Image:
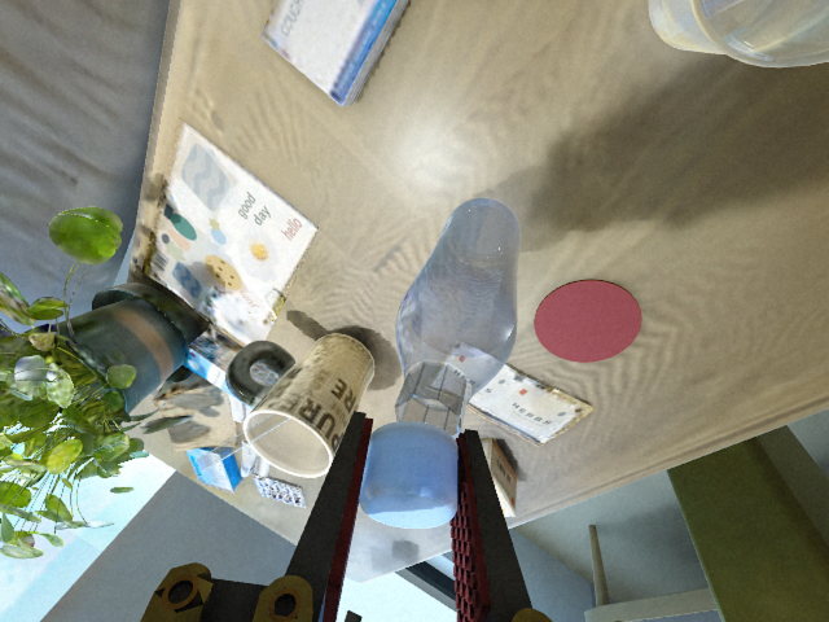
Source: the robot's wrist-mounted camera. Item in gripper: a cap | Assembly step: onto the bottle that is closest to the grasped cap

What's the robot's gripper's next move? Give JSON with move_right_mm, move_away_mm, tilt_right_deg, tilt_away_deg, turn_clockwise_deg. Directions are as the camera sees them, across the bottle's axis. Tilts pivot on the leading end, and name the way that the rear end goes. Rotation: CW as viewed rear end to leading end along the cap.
{"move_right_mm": 2.4, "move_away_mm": -4.2, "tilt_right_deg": -12, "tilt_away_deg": -6, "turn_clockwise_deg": 0}
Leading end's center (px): [412, 444]
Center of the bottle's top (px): [427, 420]
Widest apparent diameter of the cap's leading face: 89 px
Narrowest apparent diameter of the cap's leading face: 47 px
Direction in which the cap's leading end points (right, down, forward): [0.07, -0.64, 0.77]
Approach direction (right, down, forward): [0.26, -0.51, 0.82]
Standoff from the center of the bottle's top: 9 mm
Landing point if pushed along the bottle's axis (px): [419, 425]
